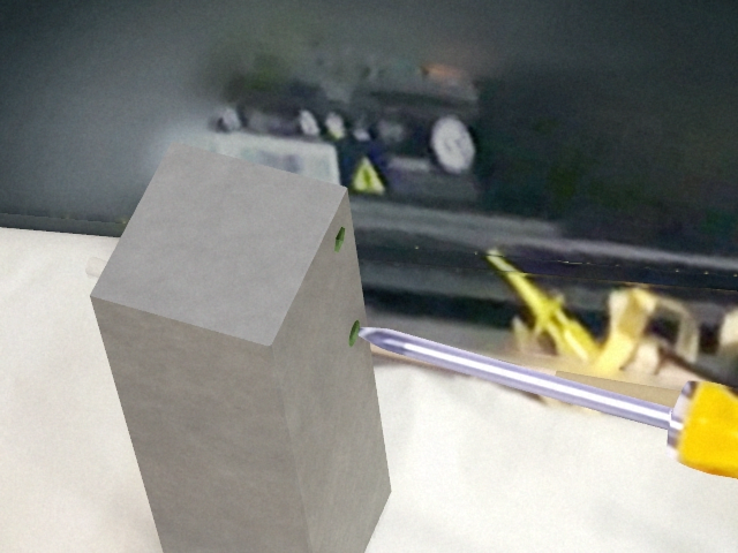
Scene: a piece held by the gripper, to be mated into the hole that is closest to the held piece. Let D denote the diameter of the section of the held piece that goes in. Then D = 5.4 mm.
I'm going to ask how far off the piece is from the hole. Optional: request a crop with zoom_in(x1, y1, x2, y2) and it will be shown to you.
zoom_in(340, 260, 480, 400)
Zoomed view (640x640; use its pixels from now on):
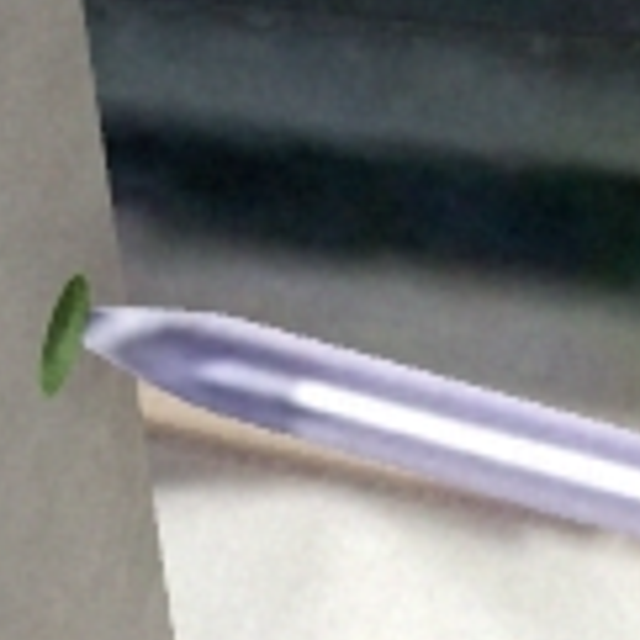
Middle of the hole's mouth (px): (64, 334)
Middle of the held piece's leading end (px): (91, 327)
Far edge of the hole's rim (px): (80, 339)
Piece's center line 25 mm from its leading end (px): (526, 452)
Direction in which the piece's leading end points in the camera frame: [-0.92, -0.26, 0.28]
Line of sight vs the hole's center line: 74 degrees
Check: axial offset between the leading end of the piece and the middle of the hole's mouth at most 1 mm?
Yes
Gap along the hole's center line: 0.0 cm
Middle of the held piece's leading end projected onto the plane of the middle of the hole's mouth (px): (89, 326)
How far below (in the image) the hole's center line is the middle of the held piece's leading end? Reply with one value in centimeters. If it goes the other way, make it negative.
-0.1
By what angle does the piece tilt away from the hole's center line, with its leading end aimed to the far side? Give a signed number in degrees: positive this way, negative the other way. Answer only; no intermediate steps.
0
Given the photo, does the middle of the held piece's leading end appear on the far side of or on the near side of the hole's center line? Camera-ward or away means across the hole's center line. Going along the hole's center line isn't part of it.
Far side
